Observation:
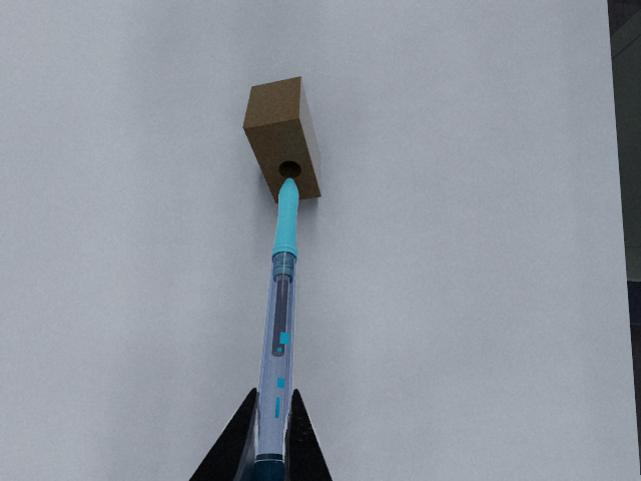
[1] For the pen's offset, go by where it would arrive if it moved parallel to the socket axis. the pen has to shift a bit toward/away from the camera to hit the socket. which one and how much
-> toward, 1.9 mm
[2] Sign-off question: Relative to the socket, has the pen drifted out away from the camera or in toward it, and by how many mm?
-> Out away from the camera, 1.9 mm
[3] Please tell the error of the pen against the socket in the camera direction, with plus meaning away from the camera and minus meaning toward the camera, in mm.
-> +1.9 mm
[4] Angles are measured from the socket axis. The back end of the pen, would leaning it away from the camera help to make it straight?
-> Yes
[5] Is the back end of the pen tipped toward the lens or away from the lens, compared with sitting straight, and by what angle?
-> Toward the lens, 4°
